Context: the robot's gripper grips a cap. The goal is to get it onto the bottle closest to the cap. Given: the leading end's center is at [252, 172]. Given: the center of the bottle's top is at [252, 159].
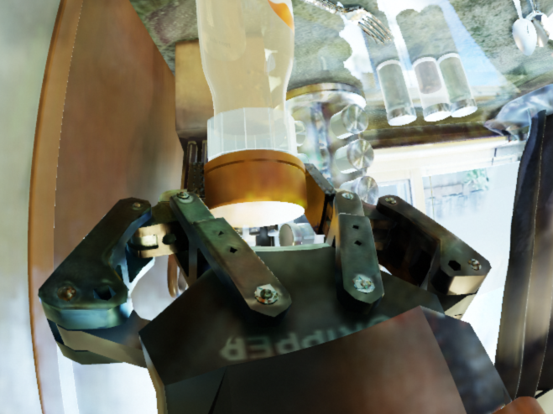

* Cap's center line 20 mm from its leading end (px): [254, 209]
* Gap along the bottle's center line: 7.1 mm
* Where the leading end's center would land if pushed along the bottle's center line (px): [251, 158]

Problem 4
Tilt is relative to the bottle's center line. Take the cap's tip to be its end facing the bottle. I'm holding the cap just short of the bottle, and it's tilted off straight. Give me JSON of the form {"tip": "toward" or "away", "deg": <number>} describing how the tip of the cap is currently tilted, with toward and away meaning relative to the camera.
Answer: {"tip": "away", "deg": 13.1}

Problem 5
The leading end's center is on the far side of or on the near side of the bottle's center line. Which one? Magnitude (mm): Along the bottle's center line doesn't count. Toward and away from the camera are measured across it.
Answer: Can't tell exactly from this view: probably between 6.0 mm to the near side and 5.0 mm to the far side. I'd look again from closer, or from another side.
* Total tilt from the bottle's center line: 13.1°
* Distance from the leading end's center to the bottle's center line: 2.5 mm
